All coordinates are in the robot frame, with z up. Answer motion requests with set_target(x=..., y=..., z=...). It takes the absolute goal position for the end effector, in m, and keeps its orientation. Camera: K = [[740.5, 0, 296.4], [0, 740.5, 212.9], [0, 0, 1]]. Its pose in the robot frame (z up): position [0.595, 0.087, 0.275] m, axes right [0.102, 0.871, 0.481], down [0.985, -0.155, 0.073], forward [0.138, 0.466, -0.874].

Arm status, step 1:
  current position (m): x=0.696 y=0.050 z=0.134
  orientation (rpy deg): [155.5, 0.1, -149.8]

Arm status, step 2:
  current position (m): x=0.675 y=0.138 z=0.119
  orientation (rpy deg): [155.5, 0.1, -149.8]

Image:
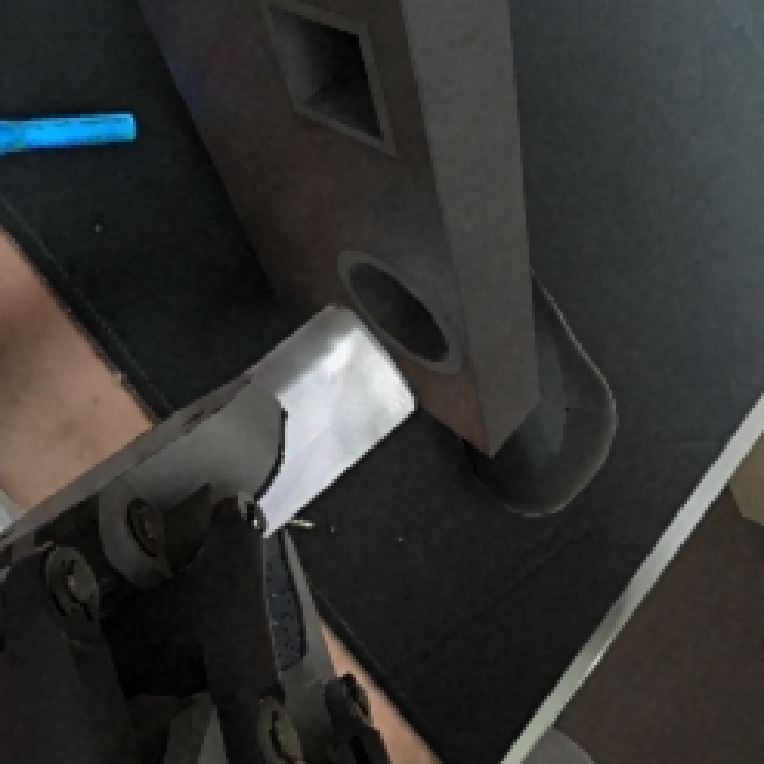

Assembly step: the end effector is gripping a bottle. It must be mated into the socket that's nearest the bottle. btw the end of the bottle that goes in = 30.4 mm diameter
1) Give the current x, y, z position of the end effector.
x=0.675 y=0.138 z=0.119
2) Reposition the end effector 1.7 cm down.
set_target(x=0.675, y=0.138, z=0.102)
